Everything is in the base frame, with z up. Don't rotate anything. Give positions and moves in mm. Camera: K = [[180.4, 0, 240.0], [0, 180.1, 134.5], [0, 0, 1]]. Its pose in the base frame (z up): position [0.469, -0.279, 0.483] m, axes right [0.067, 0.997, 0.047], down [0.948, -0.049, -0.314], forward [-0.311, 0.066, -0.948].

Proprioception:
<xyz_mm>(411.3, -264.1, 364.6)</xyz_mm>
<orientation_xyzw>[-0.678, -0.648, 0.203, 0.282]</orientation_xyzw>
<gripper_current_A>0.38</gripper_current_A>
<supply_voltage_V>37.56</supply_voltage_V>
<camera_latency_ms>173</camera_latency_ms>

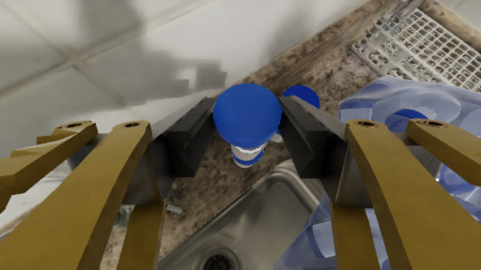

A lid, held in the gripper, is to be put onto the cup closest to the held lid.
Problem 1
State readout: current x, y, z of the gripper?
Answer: (411.3, -264.1, 364.6)
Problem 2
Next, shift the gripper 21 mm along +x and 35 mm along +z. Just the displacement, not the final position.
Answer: (21.0, 0.0, 35.0)
